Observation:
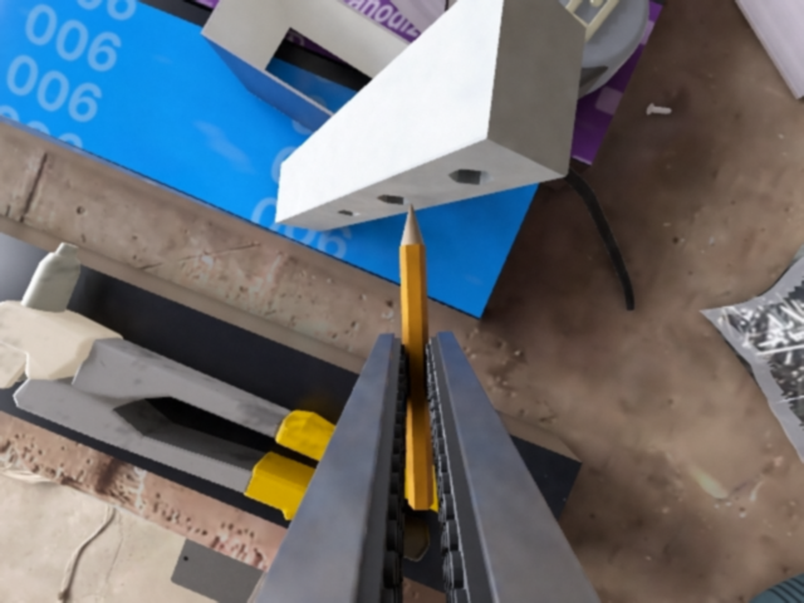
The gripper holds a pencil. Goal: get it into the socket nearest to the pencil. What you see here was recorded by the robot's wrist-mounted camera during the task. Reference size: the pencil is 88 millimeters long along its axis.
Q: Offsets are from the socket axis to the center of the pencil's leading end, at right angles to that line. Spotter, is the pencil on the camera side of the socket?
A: Yes
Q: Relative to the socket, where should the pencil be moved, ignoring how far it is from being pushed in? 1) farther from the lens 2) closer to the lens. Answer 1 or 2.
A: 1
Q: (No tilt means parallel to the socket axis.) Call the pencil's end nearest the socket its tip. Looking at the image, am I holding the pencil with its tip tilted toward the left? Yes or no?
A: Yes
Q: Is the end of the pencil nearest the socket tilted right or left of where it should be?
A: left
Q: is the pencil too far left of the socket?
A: no
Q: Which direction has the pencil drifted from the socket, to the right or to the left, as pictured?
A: It has drifted to the right.
